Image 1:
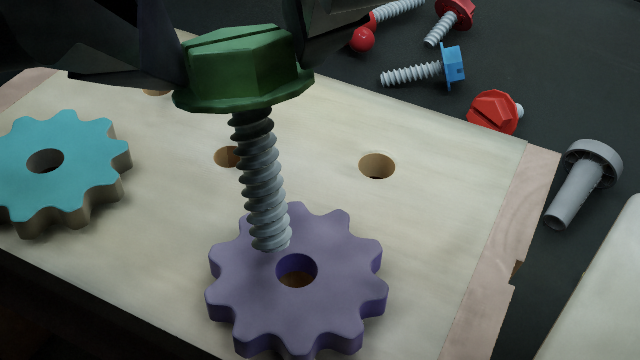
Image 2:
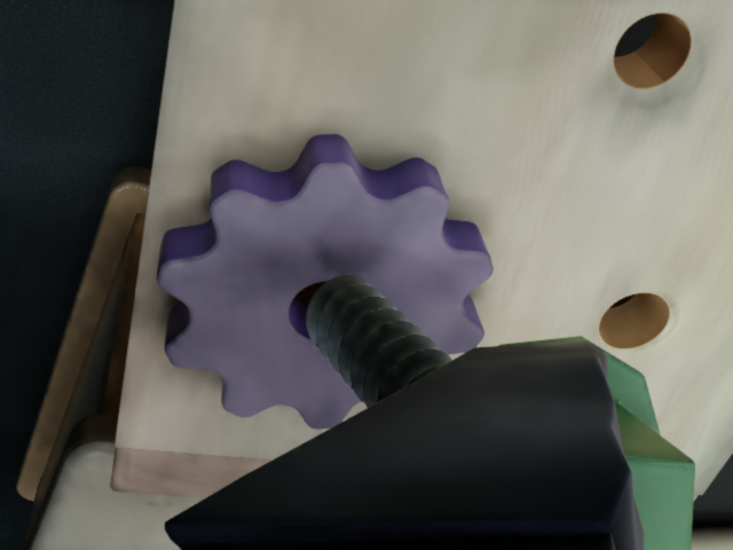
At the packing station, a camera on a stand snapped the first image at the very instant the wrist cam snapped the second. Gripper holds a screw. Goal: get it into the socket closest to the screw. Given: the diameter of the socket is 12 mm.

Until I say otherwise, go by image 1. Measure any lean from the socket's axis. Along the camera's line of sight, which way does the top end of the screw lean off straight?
Away from the camera
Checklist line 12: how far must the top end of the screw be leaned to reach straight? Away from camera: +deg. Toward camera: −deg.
-19.9°
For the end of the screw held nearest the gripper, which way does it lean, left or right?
left
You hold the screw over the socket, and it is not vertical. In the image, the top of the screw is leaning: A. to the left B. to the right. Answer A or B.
A
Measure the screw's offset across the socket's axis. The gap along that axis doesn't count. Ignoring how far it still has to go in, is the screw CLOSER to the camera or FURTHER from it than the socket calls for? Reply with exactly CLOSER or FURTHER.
FURTHER
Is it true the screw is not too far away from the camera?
No
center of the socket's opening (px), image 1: [296, 269]
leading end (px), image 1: [271, 244]
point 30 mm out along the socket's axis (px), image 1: [295, 198]
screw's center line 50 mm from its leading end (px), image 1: [239, 71]
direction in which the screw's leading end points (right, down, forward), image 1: [0.12, 0.89, 0.44]
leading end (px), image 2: [338, 305]
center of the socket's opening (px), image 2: [327, 312]
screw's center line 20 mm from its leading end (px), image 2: [399, 369]
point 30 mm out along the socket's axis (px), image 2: [347, 458]
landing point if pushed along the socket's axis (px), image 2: [334, 273]
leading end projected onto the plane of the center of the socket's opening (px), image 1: [272, 261]
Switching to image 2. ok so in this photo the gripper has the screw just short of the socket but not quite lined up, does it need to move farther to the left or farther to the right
farther to the left
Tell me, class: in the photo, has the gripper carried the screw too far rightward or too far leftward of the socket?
It has carried it too far rightward.
